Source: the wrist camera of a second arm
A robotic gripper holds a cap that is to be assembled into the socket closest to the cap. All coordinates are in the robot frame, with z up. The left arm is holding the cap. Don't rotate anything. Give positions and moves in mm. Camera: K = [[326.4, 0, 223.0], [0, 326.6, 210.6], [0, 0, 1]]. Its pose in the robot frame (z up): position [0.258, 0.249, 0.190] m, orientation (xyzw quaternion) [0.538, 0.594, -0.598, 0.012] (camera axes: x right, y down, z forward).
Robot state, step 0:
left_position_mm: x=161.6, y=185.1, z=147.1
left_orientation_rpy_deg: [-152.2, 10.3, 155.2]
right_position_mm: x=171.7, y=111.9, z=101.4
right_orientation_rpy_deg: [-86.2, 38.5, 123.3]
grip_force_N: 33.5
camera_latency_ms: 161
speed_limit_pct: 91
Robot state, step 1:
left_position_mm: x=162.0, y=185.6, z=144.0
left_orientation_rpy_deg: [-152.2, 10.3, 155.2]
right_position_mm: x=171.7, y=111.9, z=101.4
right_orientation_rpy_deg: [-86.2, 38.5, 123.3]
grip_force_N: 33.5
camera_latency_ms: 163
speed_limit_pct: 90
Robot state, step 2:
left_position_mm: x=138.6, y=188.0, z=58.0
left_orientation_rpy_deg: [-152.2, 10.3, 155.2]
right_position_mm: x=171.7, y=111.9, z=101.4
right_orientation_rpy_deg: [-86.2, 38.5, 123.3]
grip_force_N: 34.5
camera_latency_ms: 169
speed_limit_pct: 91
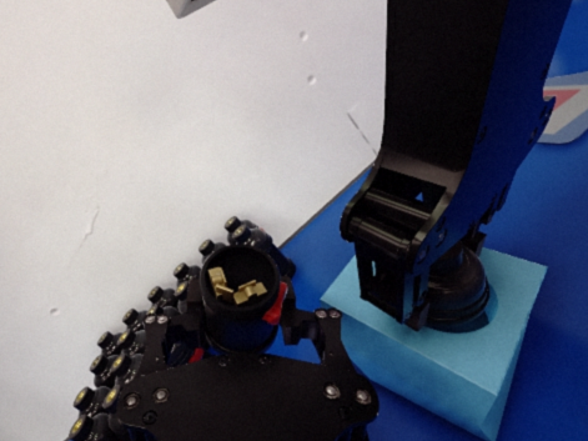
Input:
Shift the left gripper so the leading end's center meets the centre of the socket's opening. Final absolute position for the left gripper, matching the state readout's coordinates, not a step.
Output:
x=138.8, y=189.7, z=55.2

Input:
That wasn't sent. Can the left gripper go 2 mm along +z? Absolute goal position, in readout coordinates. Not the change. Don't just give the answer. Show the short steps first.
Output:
Now at x=138.6, y=188.0, z=58.0
Move by x=0.0, y=0.0, z=2.0
x: 138.6 + 0.0 = 138.6
y: 188.0 + 0.0 = 188.0
z: 58.0 + 2.0 = 60.0
So: x=138.6, y=188.0, z=60.0
